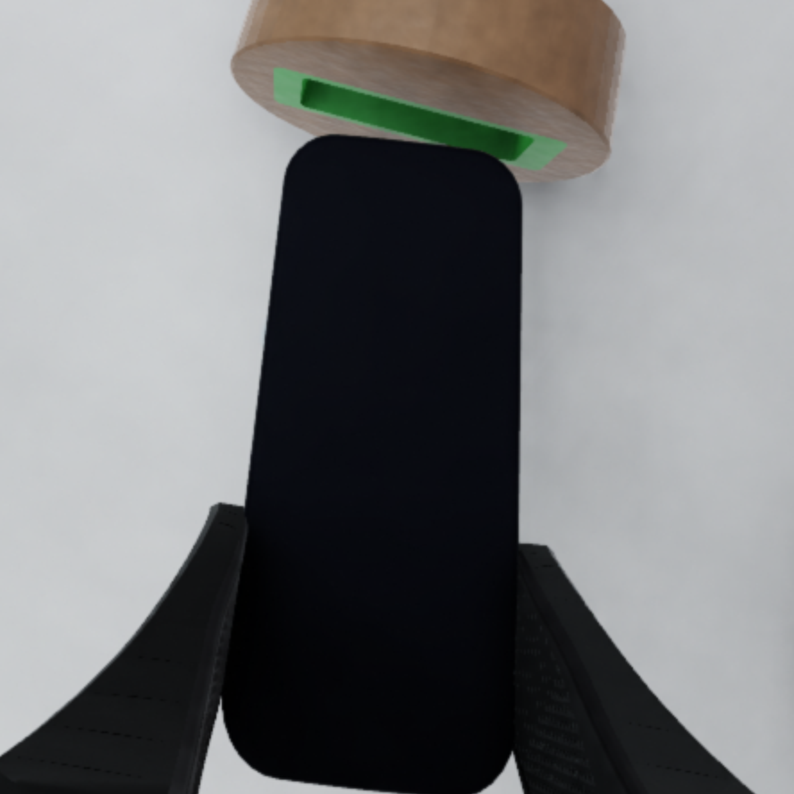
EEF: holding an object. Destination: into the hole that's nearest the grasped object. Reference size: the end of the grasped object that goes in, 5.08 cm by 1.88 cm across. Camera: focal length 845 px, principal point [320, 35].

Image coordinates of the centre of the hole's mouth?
[411, 121]
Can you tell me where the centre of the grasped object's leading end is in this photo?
[401, 148]
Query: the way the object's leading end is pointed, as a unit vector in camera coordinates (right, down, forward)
[0.10, -0.92, 0.38]
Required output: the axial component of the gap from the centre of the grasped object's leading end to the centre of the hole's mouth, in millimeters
10.7 mm
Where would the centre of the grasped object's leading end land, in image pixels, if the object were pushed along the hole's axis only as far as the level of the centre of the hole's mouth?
[412, 103]
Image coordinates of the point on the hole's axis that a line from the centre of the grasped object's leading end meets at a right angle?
[401, 163]
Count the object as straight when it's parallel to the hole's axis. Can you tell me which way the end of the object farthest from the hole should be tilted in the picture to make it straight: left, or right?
Left
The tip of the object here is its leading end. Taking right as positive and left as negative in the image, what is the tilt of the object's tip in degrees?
-9.1°
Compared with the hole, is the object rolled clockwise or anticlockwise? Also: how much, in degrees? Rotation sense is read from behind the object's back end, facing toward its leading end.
Clockwise, 0.9 deg
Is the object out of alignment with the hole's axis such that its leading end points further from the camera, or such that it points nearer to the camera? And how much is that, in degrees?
Further, 0.6 deg
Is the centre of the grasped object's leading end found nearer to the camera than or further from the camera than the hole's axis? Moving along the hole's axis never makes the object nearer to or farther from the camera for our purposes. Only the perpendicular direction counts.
Nearer
